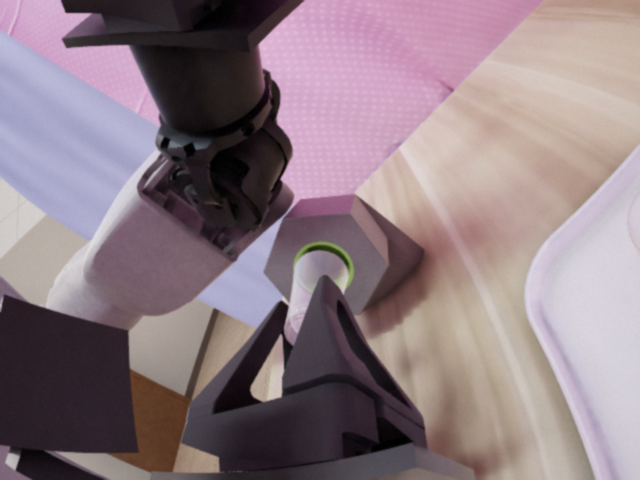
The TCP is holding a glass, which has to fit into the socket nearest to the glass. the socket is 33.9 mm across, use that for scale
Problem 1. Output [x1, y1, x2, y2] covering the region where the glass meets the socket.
[280, 210, 380, 310]
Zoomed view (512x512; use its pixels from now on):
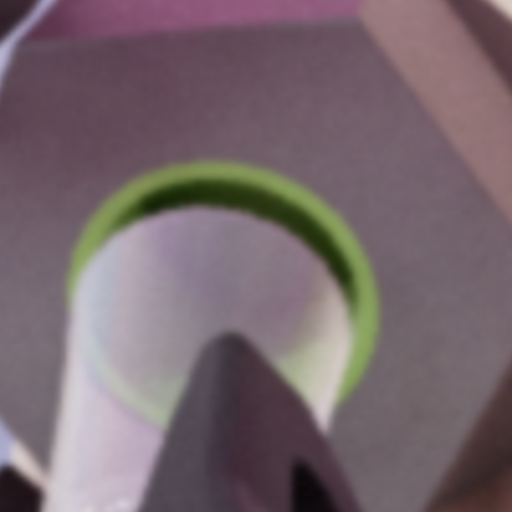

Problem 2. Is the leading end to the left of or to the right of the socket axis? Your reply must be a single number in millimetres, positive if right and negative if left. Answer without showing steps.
-0.3

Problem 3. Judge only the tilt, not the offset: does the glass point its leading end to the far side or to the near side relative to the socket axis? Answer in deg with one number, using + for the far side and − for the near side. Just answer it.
-3

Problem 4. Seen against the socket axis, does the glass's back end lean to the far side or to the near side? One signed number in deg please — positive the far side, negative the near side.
3
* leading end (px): [209, 331]
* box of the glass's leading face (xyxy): [71, 206, 350, 446]
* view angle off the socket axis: 28°
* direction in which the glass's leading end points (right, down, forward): [0.11, -0.43, 0.90]
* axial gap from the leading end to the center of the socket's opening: 7.5 mm
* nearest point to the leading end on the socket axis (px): [210, 335]
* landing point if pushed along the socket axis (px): [220, 303]
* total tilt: 5°
